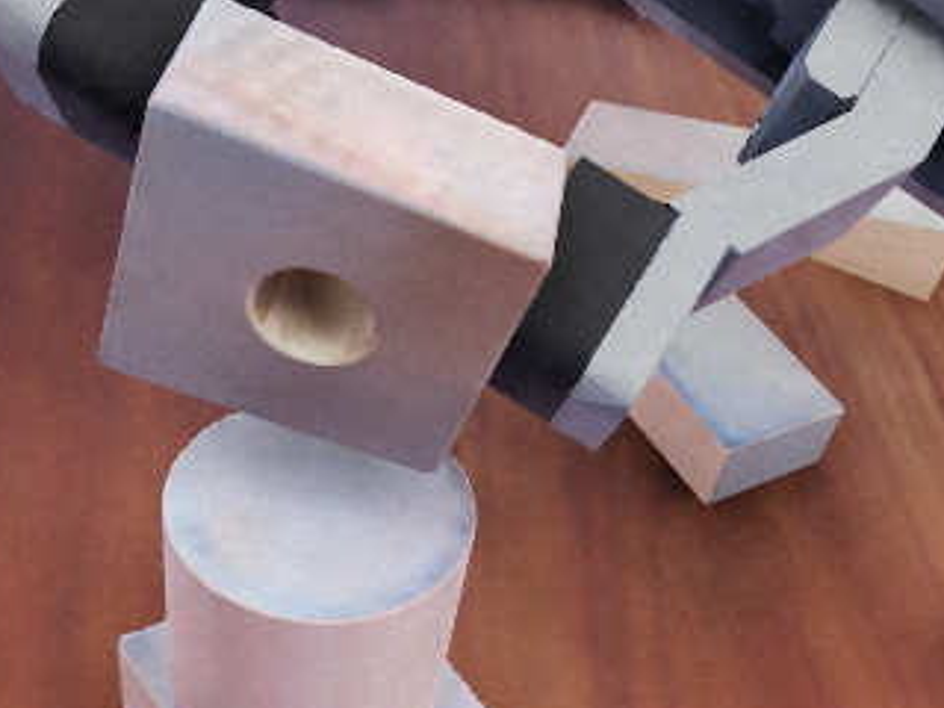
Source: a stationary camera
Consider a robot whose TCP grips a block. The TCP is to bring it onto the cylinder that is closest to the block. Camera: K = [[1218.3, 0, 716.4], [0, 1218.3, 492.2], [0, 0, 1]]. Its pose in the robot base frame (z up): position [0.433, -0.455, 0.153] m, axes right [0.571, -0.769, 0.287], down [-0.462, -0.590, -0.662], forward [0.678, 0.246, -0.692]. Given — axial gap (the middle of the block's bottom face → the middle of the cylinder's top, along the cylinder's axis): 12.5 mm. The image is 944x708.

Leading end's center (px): (292, 367)
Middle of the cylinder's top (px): (326, 500)
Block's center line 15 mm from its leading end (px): (335, 254)
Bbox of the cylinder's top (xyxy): [161, 395, 476, 622]
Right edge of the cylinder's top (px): (478, 510)
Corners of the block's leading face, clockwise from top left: (149, 254), (458, 368), (434, 479), (93, 366)
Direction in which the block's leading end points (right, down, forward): [-0.47, 0.56, 0.68]
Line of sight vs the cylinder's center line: 41 degrees
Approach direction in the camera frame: [-0.29, 0.66, 0.69]
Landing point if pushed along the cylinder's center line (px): (286, 460)
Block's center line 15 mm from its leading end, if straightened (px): (300, 234)

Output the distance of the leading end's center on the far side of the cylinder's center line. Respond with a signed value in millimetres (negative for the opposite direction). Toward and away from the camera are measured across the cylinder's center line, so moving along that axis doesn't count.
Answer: 4.8

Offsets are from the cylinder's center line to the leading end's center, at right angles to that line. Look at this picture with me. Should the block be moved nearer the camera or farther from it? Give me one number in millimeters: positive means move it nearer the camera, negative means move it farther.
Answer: +4.8 mm

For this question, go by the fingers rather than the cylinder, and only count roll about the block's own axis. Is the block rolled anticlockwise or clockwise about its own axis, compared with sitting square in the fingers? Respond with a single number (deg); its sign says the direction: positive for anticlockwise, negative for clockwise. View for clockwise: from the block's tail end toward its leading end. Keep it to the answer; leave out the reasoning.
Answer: 16

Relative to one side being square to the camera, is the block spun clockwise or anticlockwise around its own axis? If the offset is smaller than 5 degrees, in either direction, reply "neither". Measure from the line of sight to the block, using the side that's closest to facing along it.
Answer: neither

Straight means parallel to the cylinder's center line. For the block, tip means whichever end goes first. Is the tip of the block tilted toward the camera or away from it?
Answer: away

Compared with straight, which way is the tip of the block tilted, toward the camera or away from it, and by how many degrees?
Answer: Away from the camera, 6°

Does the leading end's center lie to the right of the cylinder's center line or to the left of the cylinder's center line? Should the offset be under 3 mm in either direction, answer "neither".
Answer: Left

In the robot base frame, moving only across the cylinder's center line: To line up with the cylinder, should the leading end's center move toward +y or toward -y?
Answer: -y

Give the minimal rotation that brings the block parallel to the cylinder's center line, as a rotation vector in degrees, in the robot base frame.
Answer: [-12, -4, 0]

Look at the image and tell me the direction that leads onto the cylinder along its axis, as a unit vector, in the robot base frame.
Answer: [0.00, 0.00, -1.00]
